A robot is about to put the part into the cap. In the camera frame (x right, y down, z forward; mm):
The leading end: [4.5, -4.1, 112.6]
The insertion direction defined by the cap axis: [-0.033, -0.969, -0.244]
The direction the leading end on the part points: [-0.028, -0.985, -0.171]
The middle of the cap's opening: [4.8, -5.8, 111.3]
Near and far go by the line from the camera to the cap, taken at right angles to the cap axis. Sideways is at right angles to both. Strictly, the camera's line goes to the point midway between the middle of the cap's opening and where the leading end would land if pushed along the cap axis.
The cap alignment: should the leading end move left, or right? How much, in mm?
right, 0.4 mm
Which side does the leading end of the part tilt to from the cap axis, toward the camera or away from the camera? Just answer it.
away
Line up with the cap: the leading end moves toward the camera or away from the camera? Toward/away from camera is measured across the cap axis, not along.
toward
